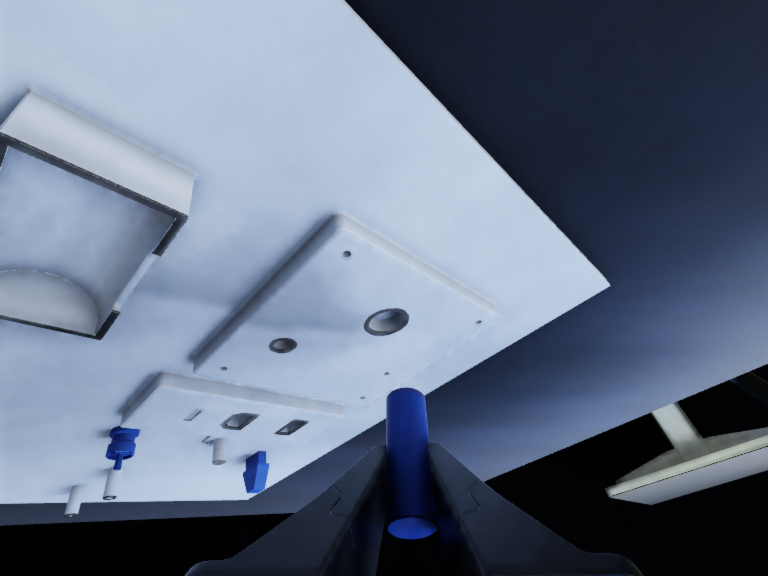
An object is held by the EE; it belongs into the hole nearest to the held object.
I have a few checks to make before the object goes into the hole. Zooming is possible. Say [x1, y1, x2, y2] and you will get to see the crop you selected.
[290, 256, 610, 576]
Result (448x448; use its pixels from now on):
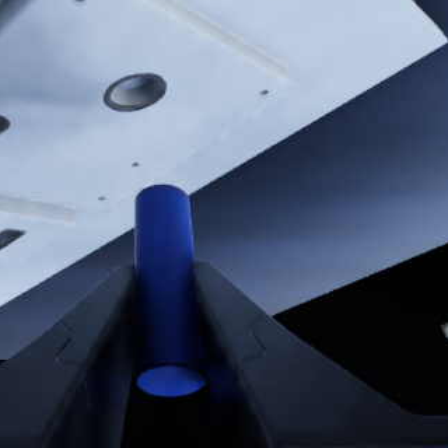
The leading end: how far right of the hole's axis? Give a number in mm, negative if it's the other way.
-0.4
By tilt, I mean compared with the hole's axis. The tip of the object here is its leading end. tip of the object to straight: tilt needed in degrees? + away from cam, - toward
-16.8°
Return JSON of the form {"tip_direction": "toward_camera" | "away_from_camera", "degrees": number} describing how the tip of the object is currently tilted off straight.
{"tip_direction": "away_from_camera", "degrees": 16.8}
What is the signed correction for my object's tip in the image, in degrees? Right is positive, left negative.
-9.4°
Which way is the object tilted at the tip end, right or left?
Right
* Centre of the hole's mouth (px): (135, 93)
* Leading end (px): (161, 200)
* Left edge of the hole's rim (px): (110, 99)
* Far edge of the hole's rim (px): (138, 106)
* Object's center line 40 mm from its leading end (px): (168, 338)
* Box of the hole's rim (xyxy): [110, 77, 159, 107]
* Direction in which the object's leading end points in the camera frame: [0.00, -0.58, 0.81]
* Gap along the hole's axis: 37.7 mm
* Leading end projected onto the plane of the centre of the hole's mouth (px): (135, 96)
